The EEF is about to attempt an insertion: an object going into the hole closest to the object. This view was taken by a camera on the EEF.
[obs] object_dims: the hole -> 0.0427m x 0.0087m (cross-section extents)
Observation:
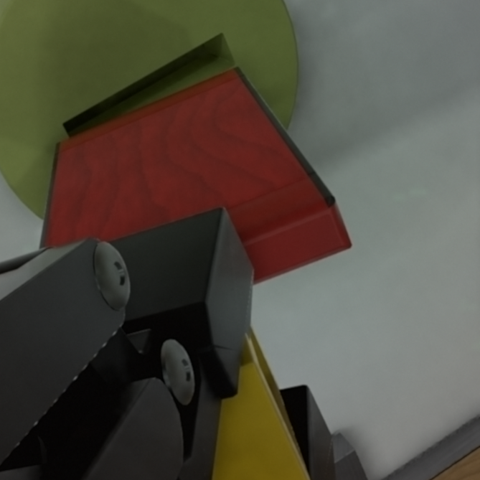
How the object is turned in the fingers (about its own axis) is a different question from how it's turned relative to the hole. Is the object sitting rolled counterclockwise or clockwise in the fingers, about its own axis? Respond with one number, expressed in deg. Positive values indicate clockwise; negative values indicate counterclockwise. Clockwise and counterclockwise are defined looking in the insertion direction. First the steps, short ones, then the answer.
Across its leading end, its midline runs from (63, 157) to (244, 81)
Square in the fingers, that would run from (64, 160) to (243, 78)
So it's rolled about 2° clockwise
So: 2
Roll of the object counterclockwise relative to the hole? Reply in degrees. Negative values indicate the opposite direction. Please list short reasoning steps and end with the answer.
Across its leading end, its midline runs from (63, 157) to (244, 81)
Matched to the hole, that would run from (64, 160) to (243, 78)
So it's rolled about 2° clockwise
So: -2
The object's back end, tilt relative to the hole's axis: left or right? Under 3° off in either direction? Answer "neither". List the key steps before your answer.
Leading end at (152, 120)
50 mm back along its center line: (175, 224)
If it were straight, that would be at (267, 205)
The difference has a component of 86.2 px left
At about 6.12 px/mm, that's 86.2 / 6.12 = 14.1 mm
Its back end leans asin(14.1 / 50) = 16° that way, so its leading end points right
So: left
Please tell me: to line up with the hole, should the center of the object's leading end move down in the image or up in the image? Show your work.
Leading end at (152, 120), hole at (151, 93)
Gap along the axis ≈ 12.1 mm
Pushed straight in, it lands at (134, 106)
Its miss has a component of 12.2 px down in the image
Scale that way ≈ 4.25 px/mm
Offset = 12.2 / 4.25 = 2.9 mm
So: up
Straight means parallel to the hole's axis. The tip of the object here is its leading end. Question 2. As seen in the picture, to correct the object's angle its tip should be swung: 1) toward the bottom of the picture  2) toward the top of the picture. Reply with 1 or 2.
1
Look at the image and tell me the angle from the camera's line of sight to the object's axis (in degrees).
19°
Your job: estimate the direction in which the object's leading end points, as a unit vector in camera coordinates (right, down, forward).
[-0.02, -0.34, 0.94]
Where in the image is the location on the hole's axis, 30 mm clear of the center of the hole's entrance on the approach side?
(205, 128)
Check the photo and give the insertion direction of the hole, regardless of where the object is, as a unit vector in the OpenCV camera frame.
[-0.30, -0.28, 0.91]
